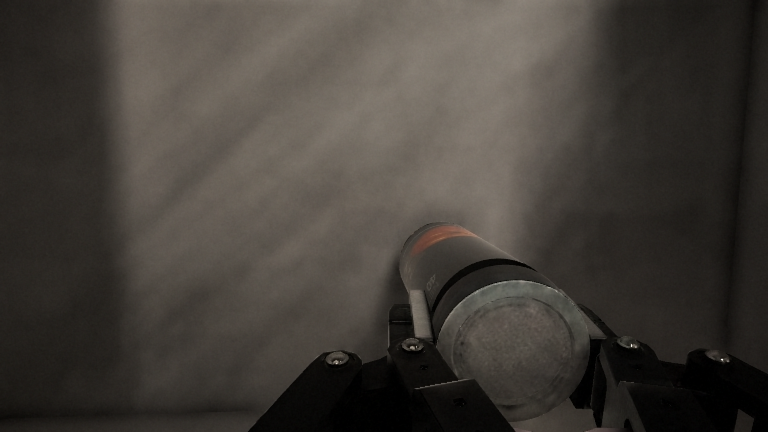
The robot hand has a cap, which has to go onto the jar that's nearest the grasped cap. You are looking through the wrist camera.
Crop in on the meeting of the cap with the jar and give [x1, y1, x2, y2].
[380, 142, 670, 432]
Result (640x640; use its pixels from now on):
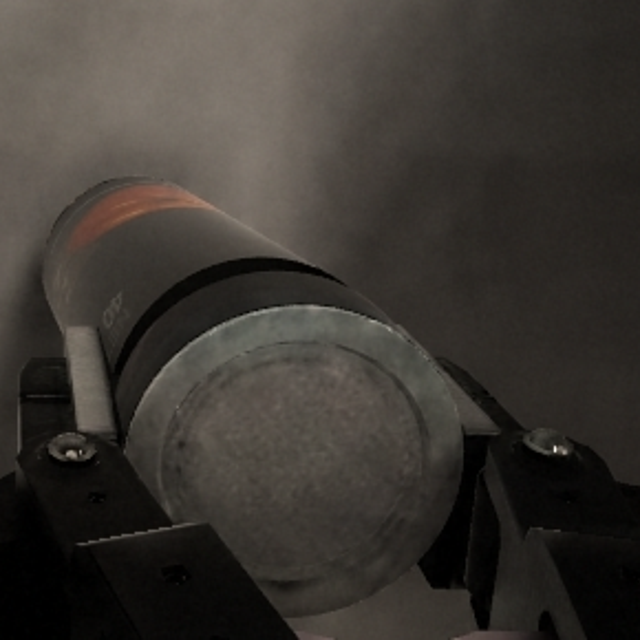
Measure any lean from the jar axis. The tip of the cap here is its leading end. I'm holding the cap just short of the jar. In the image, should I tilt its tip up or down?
Down
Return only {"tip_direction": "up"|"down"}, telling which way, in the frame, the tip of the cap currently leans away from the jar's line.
{"tip_direction": "up"}
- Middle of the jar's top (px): [255, 403]
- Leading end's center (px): [267, 419]
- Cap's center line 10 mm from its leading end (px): [288, 457]
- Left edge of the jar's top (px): [107, 406]
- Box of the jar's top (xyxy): [108, 255, 400, 545]
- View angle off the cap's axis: 29.6°
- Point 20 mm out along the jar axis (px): [306, 460]
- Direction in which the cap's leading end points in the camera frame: [-0.01, -0.22, 0.97]
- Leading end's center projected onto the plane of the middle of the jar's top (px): [252, 402]
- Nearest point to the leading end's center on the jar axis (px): [270, 419]
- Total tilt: 7.3°
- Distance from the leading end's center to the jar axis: 0.4 mm
